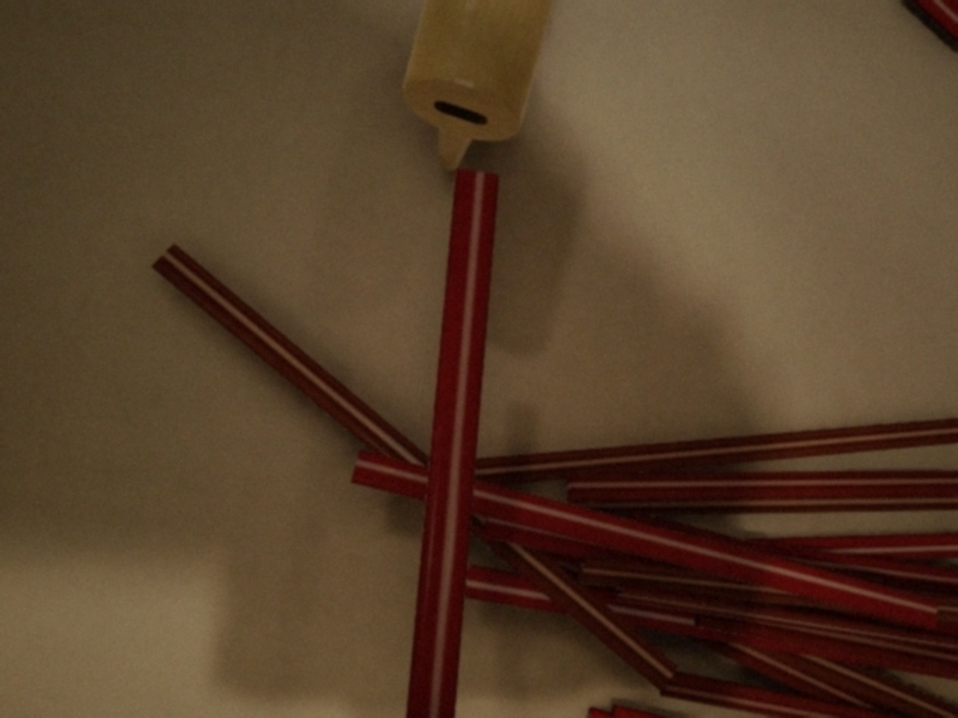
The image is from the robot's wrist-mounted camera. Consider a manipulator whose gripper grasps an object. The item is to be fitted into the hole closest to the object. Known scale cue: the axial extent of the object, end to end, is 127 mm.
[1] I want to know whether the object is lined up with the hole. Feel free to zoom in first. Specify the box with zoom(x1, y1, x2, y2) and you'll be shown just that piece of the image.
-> zoom(310, 0, 700, 390)
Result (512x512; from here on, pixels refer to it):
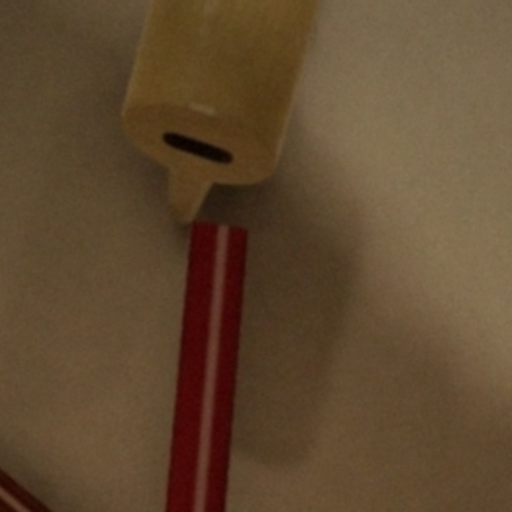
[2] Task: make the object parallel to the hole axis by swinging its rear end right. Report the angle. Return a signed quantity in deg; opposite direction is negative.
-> -9.3
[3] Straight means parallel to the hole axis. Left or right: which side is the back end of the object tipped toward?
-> Right
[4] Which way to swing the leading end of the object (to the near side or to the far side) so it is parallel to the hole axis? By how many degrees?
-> 8.4° to the near side
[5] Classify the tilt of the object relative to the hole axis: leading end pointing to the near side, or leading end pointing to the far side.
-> Far side
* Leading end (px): (219, 228)
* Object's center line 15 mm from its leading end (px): (207, 368)
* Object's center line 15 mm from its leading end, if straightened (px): (182, 367)
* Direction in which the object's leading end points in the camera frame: [0.08, -0.99, 0.10]
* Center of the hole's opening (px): (197, 148)
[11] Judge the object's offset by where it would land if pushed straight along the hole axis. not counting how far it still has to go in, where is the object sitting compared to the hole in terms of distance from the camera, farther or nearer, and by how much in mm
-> nearer, 7.7 mm
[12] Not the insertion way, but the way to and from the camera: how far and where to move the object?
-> 7.7 mm farther from the camera
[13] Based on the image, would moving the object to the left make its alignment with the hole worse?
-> No
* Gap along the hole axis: 10.3 mm
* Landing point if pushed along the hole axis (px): (245, 132)
